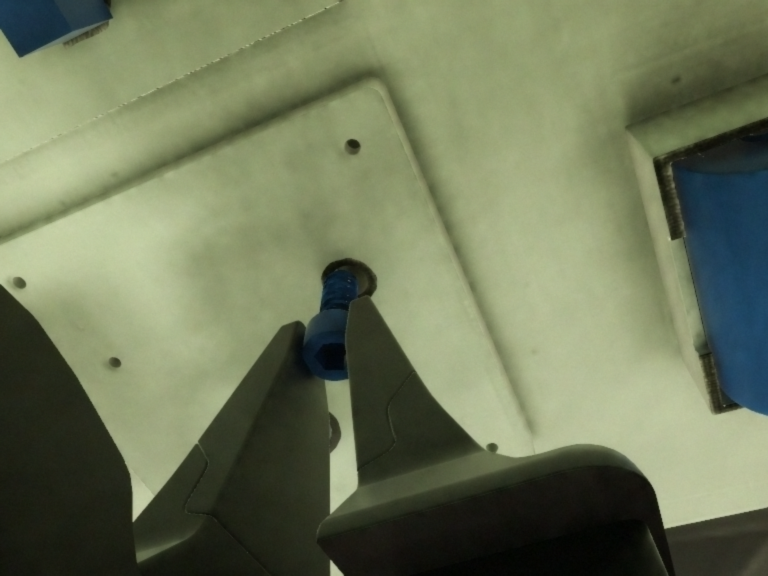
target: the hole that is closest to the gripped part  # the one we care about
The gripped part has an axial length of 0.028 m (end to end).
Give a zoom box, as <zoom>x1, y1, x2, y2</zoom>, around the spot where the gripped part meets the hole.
<zoom>270, 210, 420, 360</zoom>
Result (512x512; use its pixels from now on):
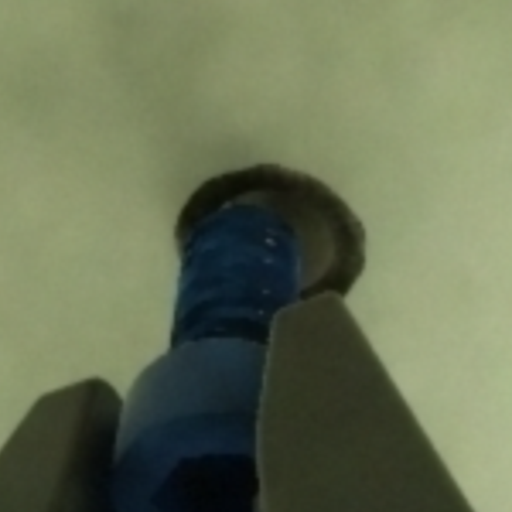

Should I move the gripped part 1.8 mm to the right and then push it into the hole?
No. Swing the gripped part's tail end 4 degrees to the left, pivoting on its leading end. Then make that move, and slide it straight in.
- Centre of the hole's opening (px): (270, 246)
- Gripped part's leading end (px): (242, 252)
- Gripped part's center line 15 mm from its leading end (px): (229, 376)
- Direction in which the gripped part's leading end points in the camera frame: [-0.01, -0.51, 0.86]
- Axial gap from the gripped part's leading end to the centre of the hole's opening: 1.4 mm
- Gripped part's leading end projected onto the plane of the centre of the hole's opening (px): (244, 242)
